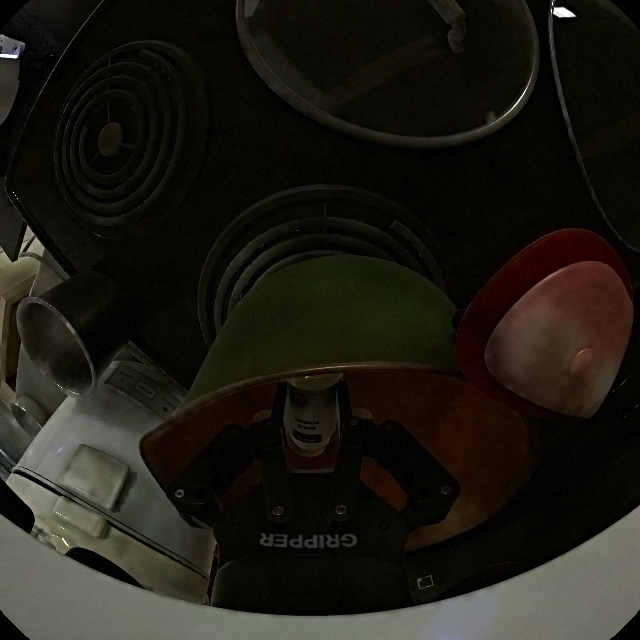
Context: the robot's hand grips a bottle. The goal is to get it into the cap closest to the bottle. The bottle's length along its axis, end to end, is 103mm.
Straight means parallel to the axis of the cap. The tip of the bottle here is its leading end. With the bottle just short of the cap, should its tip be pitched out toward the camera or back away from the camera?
Out toward the camera
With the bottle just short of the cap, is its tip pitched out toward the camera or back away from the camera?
Back away from the camera
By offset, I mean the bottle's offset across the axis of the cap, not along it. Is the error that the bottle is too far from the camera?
No
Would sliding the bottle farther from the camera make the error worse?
No
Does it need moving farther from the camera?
Yes.
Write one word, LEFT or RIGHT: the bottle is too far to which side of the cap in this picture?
RIGHT
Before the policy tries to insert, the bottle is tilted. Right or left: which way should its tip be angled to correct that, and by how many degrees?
Left, 8 degrees
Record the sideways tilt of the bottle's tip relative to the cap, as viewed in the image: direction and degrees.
Right, 8°
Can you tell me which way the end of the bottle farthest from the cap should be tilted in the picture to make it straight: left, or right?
Right
